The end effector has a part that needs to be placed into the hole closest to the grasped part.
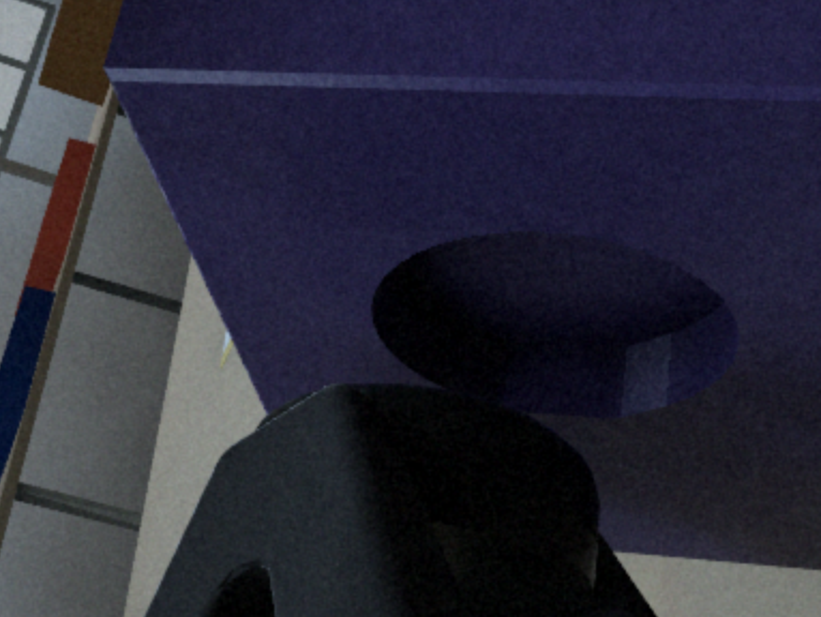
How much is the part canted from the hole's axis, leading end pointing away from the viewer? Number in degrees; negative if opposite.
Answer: -1

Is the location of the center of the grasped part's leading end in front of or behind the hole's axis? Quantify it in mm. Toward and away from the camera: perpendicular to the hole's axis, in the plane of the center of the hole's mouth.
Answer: Behind, 2.5 mm
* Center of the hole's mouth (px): [551, 336]
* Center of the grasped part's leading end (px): [427, 438]
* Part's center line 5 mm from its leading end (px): [418, 493]
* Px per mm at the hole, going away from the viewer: 5.8
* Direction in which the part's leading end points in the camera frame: [0.16, -0.89, 0.42]
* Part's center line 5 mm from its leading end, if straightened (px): [419, 493]
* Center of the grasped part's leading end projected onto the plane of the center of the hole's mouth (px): [443, 336]
